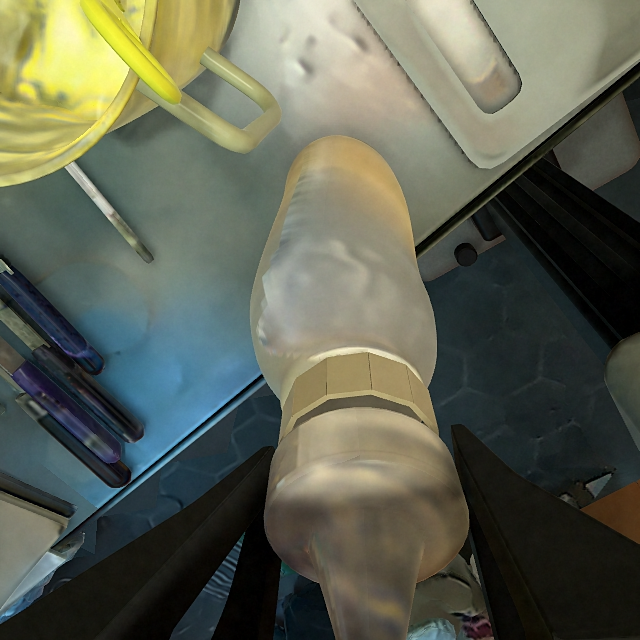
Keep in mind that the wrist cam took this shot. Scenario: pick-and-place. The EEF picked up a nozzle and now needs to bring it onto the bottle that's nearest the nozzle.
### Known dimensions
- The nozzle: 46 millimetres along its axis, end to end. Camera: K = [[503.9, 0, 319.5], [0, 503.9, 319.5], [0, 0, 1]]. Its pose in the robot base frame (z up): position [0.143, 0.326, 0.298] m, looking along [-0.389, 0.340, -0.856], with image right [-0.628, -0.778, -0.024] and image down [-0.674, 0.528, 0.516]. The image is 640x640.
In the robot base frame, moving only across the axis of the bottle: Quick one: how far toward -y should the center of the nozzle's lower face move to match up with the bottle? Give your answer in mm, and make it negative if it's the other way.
+2.2
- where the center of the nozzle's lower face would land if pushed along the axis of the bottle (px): [360, 465]
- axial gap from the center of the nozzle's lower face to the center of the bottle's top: 2.4 mm
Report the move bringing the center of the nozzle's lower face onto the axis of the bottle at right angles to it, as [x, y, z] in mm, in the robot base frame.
[3.4, -2.2, 0.0]
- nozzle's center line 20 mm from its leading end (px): [359, 547]
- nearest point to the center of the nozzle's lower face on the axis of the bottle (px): [359, 461]
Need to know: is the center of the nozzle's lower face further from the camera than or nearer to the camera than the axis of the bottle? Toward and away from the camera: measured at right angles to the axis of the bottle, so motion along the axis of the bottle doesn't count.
further
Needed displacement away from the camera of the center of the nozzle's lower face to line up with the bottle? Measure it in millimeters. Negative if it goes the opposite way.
-4.0
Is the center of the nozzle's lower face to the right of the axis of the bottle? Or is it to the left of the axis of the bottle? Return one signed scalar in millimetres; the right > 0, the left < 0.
+0.1
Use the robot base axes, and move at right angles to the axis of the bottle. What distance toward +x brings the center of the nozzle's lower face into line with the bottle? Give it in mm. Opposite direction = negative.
+3.4
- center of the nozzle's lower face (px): [361, 472]
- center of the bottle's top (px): [359, 453]
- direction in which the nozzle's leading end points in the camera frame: [0.08, -0.51, 0.86]
